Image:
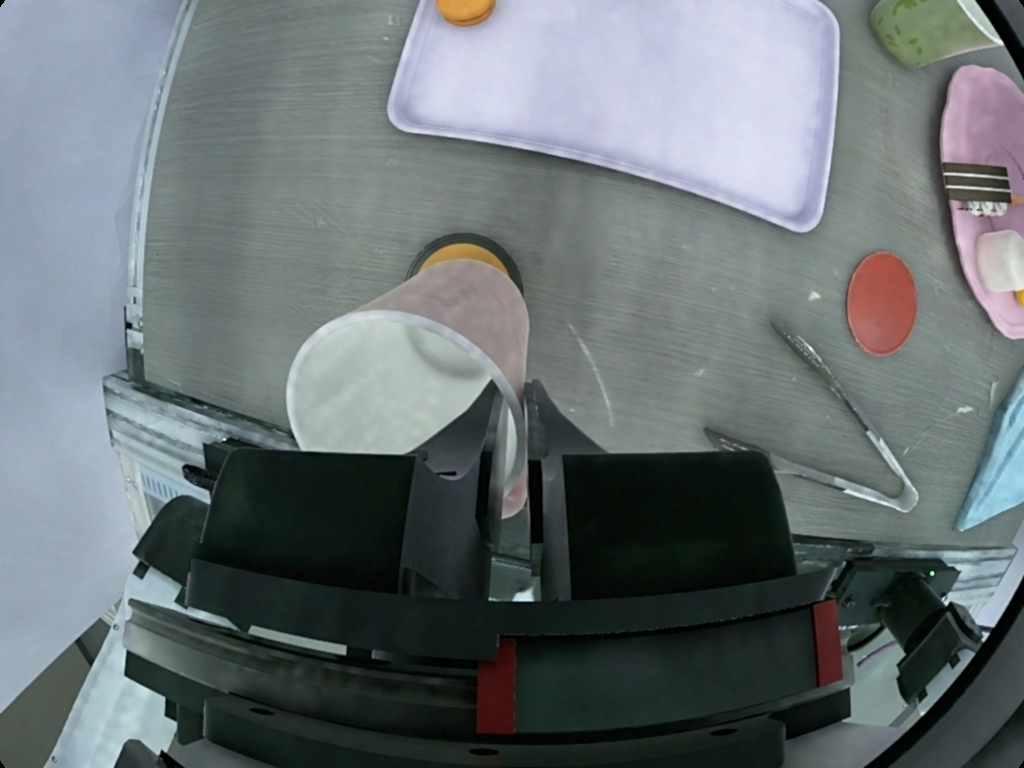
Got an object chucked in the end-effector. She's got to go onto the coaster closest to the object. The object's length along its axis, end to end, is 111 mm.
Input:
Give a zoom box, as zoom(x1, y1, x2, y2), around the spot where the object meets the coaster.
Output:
zoom(290, 200, 630, 540)
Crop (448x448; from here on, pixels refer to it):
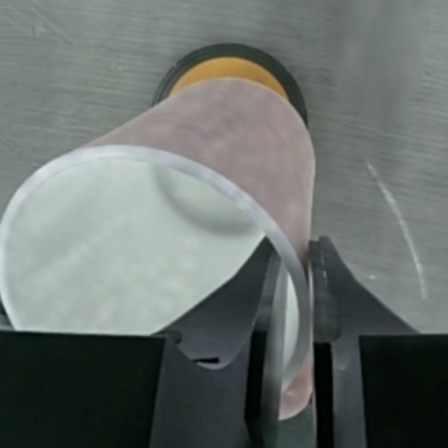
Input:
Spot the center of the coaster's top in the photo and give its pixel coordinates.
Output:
(226, 124)
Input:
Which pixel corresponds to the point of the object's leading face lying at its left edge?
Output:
(155, 156)
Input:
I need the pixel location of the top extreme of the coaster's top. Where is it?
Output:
(225, 42)
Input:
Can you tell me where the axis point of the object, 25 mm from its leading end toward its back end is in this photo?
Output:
(218, 179)
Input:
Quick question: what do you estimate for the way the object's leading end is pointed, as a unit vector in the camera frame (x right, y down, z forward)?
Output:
[0.11, -0.47, 0.87]
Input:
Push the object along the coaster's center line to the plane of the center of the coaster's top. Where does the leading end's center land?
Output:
(256, 142)
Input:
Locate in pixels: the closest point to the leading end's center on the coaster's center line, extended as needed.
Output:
(194, 133)
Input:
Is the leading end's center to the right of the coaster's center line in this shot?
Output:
Yes
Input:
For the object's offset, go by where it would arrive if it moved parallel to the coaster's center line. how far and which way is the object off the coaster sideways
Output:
15.6 mm right
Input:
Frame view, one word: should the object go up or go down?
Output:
up
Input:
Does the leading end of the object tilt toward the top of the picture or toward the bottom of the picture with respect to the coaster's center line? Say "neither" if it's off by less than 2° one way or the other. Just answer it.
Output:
Up
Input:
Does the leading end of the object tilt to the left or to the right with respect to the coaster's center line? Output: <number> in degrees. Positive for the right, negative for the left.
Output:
0
